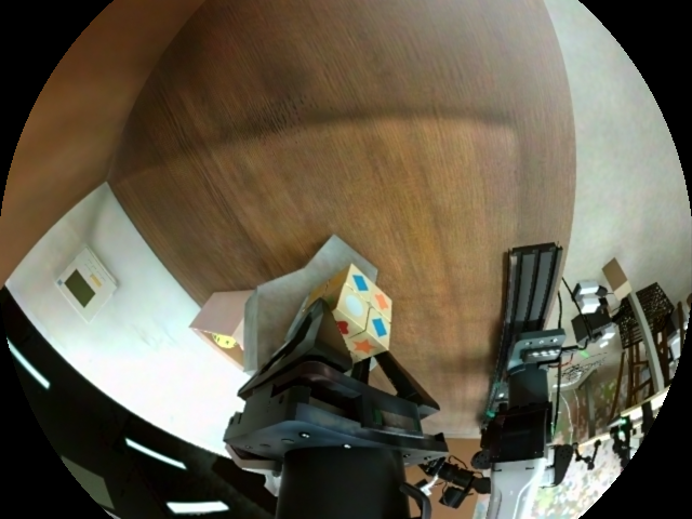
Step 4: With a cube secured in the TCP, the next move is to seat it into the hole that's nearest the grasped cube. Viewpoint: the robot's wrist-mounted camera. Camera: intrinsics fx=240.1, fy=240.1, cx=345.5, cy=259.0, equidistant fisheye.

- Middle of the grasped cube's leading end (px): x=324, y=329
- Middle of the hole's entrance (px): x=322, y=330
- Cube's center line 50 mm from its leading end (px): x=370, y=304
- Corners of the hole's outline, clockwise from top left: x=309, y=290, x=353, y=321, x=335, y=371, x=283, y=339
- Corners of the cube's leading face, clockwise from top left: x=310, y=291, x=350, y=323, x=339, y=368, x=291, y=335
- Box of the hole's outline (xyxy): [283, 290, 353, 371]
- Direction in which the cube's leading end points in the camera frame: [-0.69, 0.52, 0.51]
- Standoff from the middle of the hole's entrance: 8.4 mm
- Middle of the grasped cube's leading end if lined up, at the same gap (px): x=327, y=328
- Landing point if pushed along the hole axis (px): x=319, y=331
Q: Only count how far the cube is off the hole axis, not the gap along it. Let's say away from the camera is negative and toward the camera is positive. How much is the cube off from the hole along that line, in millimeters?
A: +2.9 mm
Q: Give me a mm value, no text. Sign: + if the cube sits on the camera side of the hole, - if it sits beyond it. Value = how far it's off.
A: 2.9
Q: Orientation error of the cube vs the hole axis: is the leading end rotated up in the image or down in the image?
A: Down
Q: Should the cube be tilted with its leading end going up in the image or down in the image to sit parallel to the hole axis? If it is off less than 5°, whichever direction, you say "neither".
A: neither
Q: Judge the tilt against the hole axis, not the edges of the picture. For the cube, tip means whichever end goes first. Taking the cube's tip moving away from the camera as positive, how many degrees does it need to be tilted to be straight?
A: 12.5°
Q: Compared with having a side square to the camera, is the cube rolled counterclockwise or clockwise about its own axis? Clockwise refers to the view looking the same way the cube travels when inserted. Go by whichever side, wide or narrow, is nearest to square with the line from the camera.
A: Counterclockwise
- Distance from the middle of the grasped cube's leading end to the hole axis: 2.9 mm
